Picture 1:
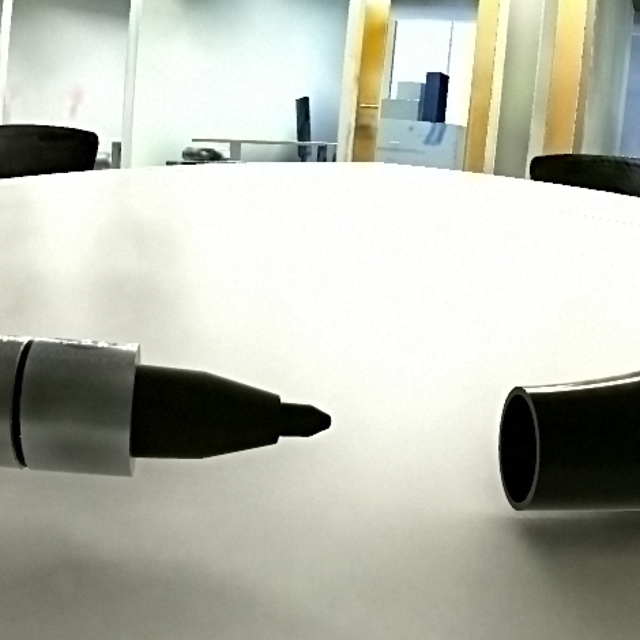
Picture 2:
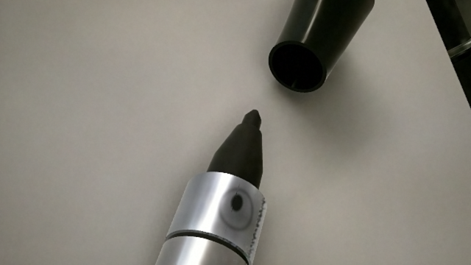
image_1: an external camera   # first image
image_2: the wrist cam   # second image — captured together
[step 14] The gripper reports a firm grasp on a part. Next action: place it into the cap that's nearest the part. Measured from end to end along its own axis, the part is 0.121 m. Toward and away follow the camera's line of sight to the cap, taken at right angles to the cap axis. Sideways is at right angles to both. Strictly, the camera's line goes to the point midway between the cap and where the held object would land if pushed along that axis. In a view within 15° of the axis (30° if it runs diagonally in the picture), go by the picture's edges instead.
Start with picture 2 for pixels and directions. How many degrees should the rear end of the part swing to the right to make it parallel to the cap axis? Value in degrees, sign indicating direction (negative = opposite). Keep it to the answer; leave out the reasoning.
-10.8
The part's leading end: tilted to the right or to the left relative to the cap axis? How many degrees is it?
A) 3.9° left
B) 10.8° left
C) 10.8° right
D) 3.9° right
B
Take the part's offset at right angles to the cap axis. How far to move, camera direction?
3 mm away from the camera.
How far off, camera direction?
3 mm too close to the camera.
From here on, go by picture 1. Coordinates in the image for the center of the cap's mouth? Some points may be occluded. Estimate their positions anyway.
[517, 448]
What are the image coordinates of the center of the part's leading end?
[331, 421]
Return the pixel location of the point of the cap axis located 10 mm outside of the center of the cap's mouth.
[439, 449]
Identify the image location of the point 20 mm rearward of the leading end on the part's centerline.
[167, 412]
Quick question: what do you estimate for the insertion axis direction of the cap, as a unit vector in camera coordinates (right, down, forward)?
[0.99, 0.02, 0.16]
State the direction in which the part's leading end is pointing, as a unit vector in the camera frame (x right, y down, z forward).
[0.94, 0.07, 0.34]
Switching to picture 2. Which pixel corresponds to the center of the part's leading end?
[255, 111]
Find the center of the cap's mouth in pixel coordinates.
[296, 67]
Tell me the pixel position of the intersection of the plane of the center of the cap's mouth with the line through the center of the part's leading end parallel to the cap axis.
[293, 53]
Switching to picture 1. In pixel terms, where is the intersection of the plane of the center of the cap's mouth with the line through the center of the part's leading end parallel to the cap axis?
[511, 422]
